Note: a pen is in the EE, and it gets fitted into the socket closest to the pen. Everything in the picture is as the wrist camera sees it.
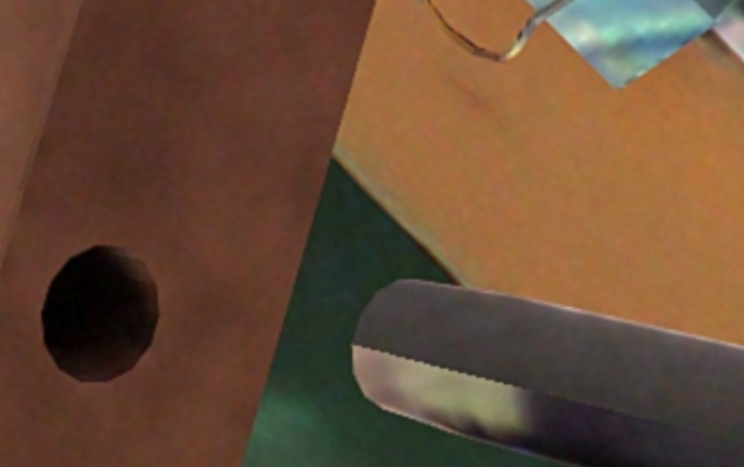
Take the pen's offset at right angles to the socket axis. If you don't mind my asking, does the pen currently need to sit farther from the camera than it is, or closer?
closer
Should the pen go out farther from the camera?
No
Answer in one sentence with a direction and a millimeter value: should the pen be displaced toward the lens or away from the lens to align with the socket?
It should be displaced 3.1 mm toward the lens.
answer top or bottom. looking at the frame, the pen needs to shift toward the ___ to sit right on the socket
bottom
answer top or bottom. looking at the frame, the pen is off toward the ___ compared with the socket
top
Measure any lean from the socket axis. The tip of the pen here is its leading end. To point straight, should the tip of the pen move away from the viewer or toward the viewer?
away
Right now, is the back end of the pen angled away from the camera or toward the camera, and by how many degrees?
Away from the camera, 3 degrees
